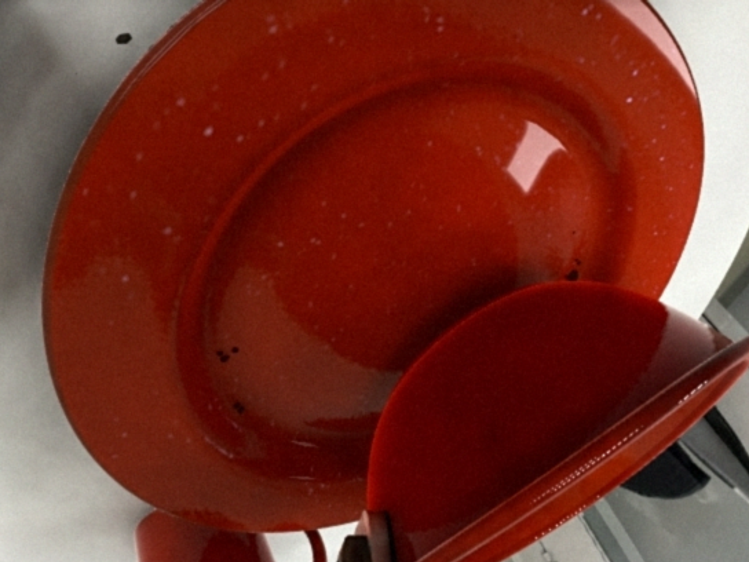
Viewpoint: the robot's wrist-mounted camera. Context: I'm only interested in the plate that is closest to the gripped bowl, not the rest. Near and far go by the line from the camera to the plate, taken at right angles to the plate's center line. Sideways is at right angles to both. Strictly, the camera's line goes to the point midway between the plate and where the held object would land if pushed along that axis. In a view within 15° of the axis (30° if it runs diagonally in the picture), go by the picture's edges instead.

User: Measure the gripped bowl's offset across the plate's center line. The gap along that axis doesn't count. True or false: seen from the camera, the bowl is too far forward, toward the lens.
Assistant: False
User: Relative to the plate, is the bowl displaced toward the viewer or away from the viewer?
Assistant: Away from the viewer
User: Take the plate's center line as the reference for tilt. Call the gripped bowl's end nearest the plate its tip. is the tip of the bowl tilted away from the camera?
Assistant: no
